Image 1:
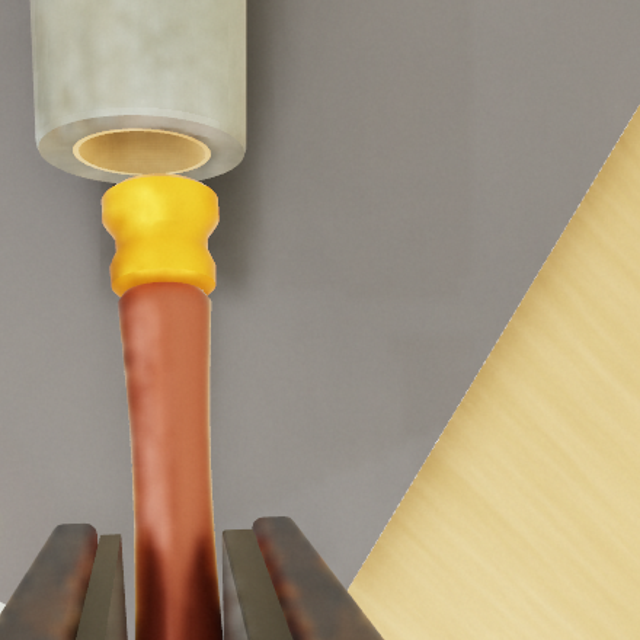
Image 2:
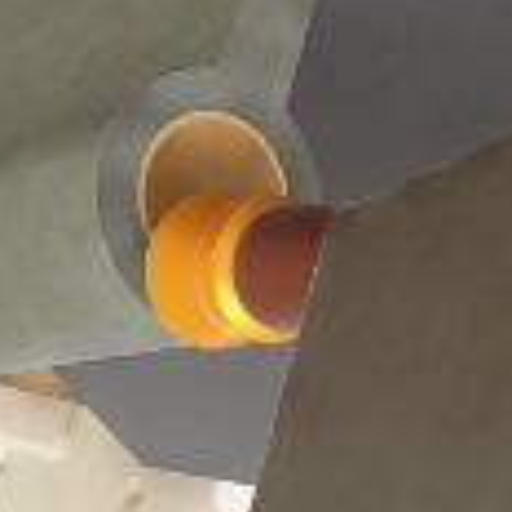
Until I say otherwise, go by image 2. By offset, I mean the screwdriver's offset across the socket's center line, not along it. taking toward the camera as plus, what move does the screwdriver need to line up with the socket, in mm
-6.5 mm
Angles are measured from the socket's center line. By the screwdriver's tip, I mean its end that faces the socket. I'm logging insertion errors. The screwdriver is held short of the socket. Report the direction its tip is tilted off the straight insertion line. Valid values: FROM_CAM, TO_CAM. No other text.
FROM_CAM
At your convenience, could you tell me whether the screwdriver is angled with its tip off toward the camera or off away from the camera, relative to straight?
Away
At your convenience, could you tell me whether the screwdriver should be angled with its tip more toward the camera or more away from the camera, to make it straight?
Toward
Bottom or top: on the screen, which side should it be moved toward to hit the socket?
top
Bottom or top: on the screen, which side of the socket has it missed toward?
bottom
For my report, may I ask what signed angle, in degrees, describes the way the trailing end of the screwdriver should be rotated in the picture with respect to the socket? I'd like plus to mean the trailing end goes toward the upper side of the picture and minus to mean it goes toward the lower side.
+5°
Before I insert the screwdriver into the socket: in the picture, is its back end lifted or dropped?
Dropped
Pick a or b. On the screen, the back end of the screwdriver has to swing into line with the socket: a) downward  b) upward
b
